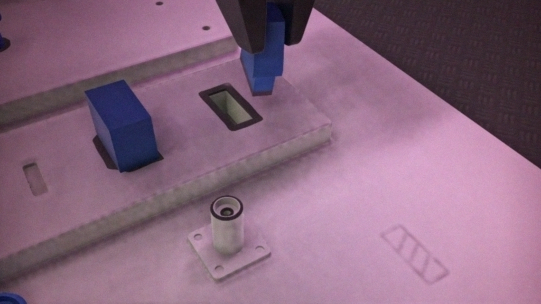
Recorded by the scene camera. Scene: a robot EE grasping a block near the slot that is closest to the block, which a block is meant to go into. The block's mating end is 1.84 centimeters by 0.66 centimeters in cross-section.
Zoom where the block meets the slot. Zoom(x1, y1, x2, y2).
zoom(120, 0, 310, 190)
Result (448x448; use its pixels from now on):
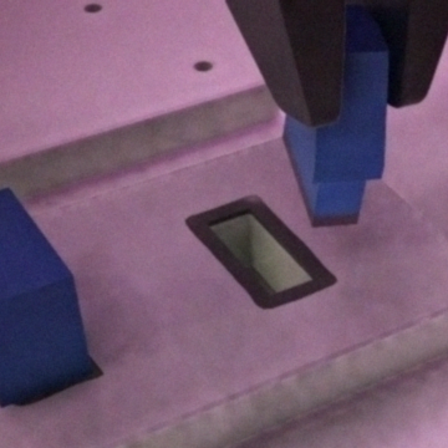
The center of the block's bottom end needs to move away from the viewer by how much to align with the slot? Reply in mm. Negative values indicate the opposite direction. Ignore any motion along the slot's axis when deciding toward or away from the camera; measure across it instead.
-5.3
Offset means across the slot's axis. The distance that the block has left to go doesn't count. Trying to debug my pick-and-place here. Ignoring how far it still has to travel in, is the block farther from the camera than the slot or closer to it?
Farther
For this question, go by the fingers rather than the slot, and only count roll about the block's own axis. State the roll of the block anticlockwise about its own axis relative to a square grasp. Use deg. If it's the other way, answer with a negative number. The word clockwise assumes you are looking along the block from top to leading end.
-13.6
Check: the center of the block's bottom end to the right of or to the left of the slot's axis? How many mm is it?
right, 8.6 mm
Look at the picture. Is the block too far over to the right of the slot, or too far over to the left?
right
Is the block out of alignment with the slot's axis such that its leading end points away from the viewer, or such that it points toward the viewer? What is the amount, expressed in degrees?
away, 8.4°
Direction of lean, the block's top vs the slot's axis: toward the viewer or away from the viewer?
toward
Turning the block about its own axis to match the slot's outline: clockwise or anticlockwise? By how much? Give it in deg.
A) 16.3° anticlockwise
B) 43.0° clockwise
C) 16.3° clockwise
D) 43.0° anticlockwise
A
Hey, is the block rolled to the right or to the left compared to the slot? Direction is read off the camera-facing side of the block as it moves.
left
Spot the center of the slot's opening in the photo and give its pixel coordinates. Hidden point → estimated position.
(259,249)
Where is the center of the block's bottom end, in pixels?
(318,179)
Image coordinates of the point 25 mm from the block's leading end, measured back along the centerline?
(344,34)
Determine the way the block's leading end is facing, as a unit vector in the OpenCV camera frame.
[-0.15, 0.63, 0.76]
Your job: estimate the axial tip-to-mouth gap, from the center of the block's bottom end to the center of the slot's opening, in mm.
8.2 mm
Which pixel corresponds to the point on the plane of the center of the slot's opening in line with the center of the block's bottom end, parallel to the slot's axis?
(318,226)
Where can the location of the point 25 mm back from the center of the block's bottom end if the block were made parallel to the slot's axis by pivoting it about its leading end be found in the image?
(318,17)
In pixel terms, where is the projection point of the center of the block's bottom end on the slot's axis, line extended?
(257,202)
